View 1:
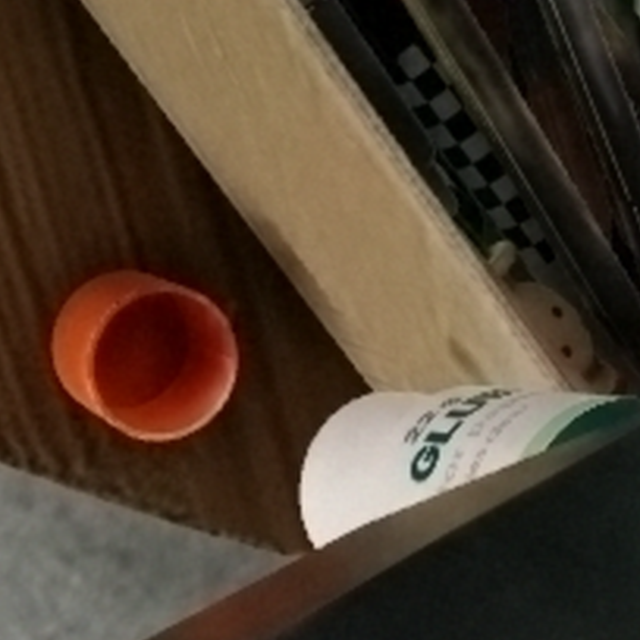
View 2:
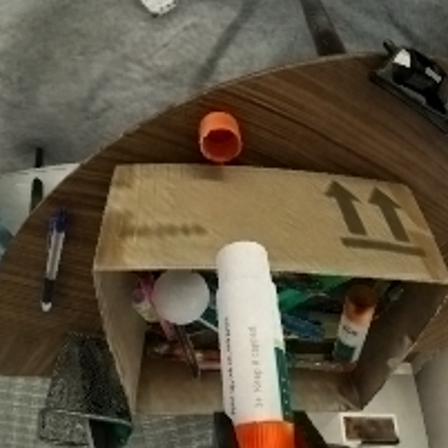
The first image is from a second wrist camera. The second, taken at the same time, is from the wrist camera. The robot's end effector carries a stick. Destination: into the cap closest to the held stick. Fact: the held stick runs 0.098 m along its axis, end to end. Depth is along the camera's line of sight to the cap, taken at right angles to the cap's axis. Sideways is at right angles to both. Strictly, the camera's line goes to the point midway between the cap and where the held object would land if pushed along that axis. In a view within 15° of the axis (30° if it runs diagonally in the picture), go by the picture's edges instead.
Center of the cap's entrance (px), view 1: (163,363)
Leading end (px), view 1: (387,488)
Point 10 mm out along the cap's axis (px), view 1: (181,372)
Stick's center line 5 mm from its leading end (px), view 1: (407,492)
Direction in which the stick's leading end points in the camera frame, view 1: [-0.51, 0.00, 0.86]
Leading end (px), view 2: (241,256)
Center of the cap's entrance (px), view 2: (220,145)
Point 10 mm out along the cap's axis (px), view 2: (222,153)
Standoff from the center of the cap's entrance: 0.1038 m
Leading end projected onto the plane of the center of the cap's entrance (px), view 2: (226,142)
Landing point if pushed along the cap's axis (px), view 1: (140,359)
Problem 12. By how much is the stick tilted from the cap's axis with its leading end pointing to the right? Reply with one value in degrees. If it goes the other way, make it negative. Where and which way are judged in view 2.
0
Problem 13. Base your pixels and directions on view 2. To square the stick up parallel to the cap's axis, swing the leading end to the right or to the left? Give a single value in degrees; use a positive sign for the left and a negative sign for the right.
0
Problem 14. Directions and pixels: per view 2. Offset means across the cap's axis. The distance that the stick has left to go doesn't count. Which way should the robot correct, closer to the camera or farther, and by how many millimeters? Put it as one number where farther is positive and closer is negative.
+2.0 mm
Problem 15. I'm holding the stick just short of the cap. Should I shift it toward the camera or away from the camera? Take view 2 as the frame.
I should shift it away from the camera.
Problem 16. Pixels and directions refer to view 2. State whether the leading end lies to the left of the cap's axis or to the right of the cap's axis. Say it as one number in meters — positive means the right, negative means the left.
+0.0036
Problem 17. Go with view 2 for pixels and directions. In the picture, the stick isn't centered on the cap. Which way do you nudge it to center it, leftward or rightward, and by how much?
Leftward, 3.6 mm
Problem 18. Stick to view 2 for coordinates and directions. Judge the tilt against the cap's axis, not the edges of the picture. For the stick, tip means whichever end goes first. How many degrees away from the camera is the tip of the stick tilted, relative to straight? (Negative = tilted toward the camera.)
-9°
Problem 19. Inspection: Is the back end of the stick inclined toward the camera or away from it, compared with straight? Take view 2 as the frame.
The back end is inclined 9° away from the camera.
